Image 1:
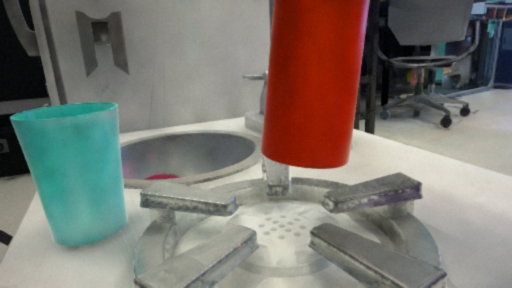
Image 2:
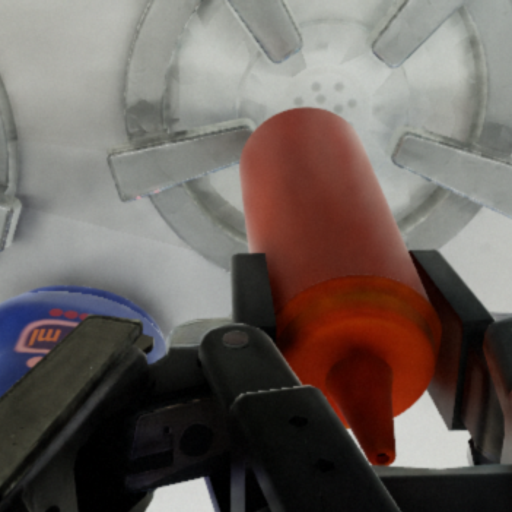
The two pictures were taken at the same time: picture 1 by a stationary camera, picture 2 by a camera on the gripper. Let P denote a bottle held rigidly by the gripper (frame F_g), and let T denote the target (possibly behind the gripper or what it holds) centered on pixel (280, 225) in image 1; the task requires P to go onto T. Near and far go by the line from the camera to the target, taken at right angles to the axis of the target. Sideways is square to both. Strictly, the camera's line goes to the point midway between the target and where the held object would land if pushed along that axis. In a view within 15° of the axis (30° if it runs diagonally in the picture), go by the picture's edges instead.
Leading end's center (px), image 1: (303, 156)
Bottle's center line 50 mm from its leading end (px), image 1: (318, 28)
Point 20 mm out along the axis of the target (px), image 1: (279, 185)
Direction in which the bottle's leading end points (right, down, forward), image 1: [-0.08, 0.97, 0.22]
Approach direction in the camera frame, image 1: [0.05, 0.96, 0.28]
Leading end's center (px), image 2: (301, 164)
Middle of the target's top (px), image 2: (324, 112)
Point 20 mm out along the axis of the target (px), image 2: (333, 127)
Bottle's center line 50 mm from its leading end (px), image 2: (325, 257)
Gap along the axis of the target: 35.5 mm
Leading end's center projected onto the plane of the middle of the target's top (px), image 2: (289, 133)
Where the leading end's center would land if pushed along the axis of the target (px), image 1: (305, 234)
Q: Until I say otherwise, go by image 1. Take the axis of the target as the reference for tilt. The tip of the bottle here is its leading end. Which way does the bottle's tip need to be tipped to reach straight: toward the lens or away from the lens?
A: Away from the lens, by 4.1°.
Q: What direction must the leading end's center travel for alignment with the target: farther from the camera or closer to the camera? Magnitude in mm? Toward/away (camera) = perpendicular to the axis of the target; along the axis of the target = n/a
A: Farther, 7.1 mm
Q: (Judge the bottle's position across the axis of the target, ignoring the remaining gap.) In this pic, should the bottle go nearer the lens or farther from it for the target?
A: Farther
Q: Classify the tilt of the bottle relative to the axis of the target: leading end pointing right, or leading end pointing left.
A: Left
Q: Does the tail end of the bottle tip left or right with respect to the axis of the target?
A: Right
